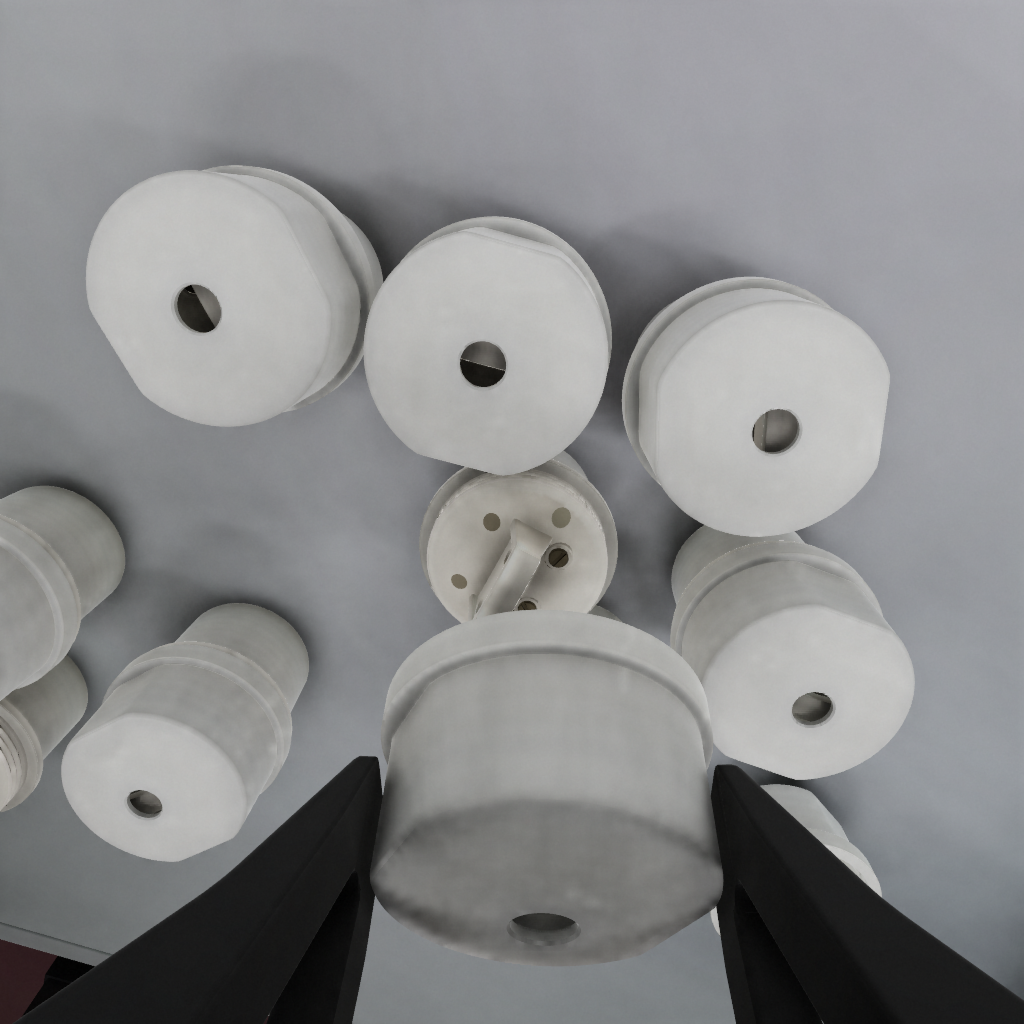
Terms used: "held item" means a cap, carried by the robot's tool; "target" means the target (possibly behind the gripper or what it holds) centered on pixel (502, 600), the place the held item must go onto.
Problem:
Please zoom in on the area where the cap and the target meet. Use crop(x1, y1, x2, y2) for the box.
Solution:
crop(330, 430, 860, 960)
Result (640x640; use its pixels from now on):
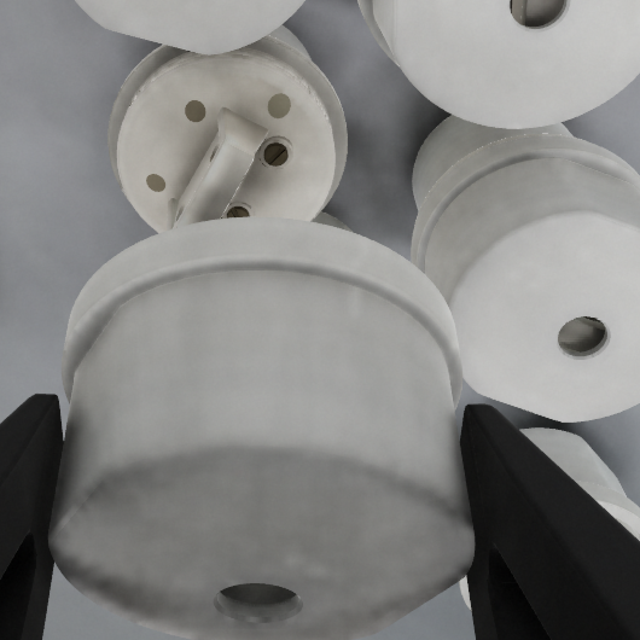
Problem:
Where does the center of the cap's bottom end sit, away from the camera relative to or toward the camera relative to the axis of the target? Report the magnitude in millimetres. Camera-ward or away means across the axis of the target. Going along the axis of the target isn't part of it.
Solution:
Toward, 0.6 mm
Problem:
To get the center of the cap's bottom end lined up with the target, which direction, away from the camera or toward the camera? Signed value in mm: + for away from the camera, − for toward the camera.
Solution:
0.6
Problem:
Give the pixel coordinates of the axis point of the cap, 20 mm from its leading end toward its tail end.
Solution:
(258, 498)
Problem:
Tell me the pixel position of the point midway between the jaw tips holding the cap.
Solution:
(259, 439)
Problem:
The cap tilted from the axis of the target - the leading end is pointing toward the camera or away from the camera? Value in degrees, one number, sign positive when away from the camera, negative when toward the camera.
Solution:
-16
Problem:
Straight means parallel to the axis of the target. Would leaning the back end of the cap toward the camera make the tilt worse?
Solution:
No
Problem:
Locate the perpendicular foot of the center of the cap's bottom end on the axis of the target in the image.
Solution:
(189, 349)
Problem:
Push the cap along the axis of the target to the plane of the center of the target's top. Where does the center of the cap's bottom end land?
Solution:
(261, 207)
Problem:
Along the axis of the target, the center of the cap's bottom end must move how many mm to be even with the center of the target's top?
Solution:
39.5 mm
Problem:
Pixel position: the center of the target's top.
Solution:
(207, 206)
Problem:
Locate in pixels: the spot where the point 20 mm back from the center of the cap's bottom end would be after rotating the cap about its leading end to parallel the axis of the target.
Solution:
(258, 465)
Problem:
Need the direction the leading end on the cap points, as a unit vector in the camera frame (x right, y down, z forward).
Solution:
[0.04, -0.61, 0.79]
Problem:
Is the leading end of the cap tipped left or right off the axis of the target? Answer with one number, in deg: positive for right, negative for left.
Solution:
-1
